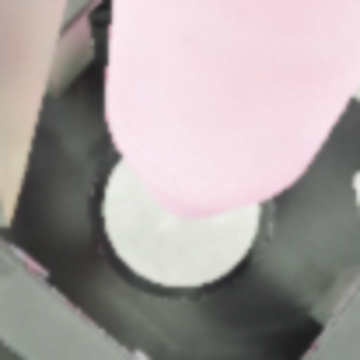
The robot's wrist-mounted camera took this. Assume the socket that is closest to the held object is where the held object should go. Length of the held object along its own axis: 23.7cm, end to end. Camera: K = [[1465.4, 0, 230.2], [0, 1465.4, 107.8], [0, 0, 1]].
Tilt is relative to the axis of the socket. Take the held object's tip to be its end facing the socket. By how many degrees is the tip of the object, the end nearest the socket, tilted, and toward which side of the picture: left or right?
2° to the left
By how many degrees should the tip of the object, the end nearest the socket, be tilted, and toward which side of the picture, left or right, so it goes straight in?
2° to the right
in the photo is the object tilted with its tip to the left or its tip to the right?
left
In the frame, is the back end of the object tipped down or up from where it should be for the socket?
up
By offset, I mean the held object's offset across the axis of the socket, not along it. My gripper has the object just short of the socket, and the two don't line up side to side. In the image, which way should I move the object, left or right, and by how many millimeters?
Left, 2 mm
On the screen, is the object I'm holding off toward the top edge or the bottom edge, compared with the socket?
top
